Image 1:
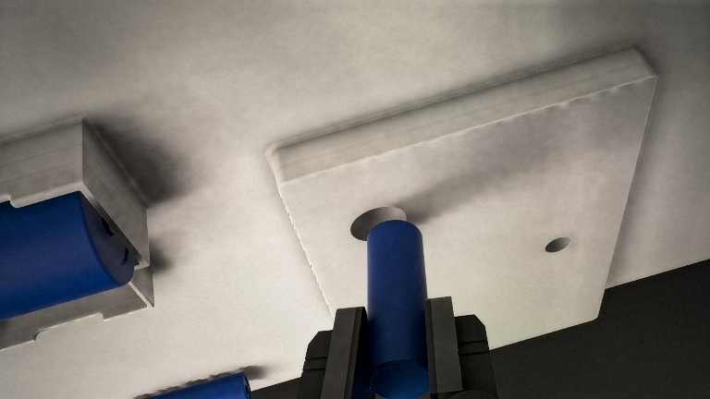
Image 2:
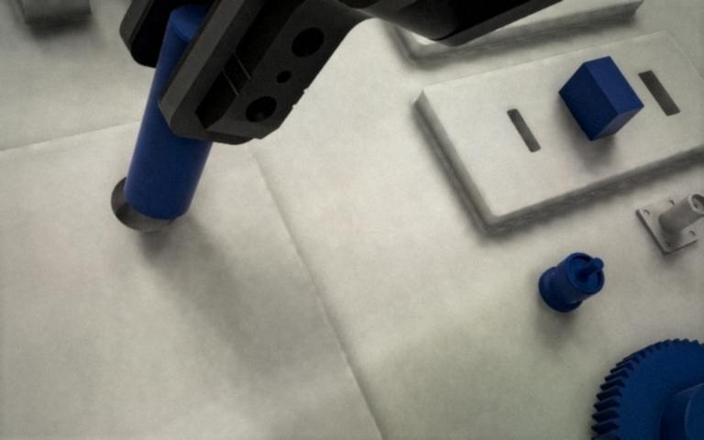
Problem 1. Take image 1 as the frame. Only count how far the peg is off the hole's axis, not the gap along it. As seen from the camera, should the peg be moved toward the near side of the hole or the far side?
far
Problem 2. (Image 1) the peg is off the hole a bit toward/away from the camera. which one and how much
toward, 1.4 mm
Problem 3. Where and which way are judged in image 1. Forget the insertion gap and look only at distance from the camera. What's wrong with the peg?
Too close to the camera.
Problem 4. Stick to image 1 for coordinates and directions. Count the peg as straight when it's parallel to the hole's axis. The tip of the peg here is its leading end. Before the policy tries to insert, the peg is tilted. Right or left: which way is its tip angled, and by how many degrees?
Right, 10.5 degrees
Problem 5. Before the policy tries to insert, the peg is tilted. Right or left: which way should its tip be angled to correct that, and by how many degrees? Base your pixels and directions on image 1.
Left, 10.5 degrees
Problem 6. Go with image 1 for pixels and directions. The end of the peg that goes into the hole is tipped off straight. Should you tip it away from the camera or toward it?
toward
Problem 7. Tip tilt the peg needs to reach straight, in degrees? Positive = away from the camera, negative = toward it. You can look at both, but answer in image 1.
-15.1°
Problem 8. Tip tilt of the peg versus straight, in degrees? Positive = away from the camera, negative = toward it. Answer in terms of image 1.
+15.1°
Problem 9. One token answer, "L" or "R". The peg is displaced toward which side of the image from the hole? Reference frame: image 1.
R
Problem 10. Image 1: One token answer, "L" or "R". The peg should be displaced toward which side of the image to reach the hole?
L
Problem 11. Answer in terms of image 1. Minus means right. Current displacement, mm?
-3.2 mm
